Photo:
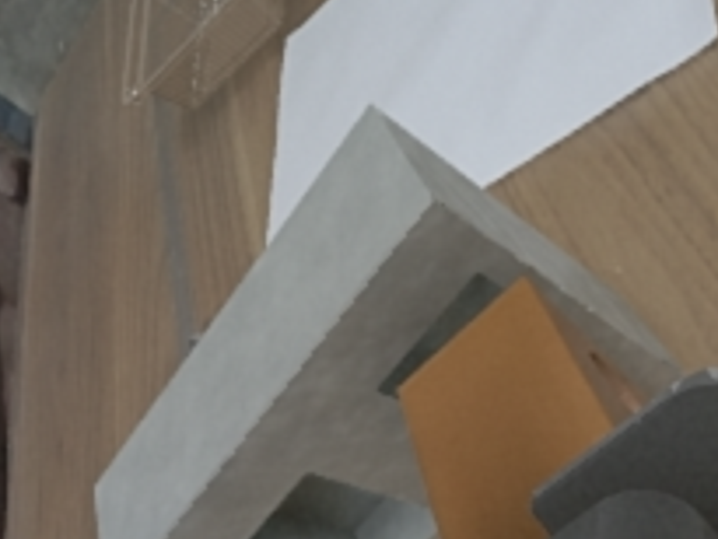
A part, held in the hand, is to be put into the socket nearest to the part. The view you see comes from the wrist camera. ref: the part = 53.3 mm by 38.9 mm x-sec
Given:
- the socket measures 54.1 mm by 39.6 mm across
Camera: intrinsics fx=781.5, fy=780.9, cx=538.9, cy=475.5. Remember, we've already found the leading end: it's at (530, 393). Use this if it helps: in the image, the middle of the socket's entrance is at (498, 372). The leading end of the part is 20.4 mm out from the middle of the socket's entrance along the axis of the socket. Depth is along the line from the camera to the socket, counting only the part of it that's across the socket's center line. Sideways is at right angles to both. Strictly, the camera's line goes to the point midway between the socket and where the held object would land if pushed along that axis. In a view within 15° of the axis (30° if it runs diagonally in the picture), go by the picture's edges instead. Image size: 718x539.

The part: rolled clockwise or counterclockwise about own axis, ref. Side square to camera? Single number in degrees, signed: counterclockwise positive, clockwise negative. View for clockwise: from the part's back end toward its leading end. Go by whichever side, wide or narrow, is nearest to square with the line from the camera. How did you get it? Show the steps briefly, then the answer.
Across its leading end, its midline runs from (472, 443) to (591, 340)
Square to the camera, that would run from (458, 428) to (602, 357)
So it's rolled about 18° counterclockwise
Final answer: 18

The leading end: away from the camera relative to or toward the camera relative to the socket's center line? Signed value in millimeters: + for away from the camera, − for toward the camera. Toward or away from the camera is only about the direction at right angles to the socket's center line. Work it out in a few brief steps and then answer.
Leading end at (530, 393), socket at (498, 372)
Gap along the axis ≈ 20.4 mm
Pushed straight in, it lands at (498, 342)
Its miss has a component of 25.7 px toward the camera
Scale that way ≈ 2.72 px/mm
Offset = 25.7 / 2.72 = 9.4 mm
Final answer: -9.4

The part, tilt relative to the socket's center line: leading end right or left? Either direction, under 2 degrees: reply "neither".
Right

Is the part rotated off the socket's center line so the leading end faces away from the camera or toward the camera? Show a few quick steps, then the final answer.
If it were straight, the part would be seen about 49° from end-on
It's seen about 41° from end-on
Its back end leans 49 - 41 = 8° toward the camera, so its leading end points away from the camera
Final answer: Away

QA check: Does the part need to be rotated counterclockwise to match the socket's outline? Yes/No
Yes

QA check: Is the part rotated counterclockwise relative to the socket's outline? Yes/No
No
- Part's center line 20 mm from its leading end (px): (556, 445)
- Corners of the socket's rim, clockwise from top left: (477, 271), (607, 355), (515, 450), (375, 390)
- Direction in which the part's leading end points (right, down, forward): [-0.30, -0.66, 0.69]
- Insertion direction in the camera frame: [-0.41, -0.70, 0.58]
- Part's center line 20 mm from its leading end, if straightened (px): (565, 450)
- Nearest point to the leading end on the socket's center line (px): (529, 422)
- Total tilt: 9 degrees
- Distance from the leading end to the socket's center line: 10.2 mm
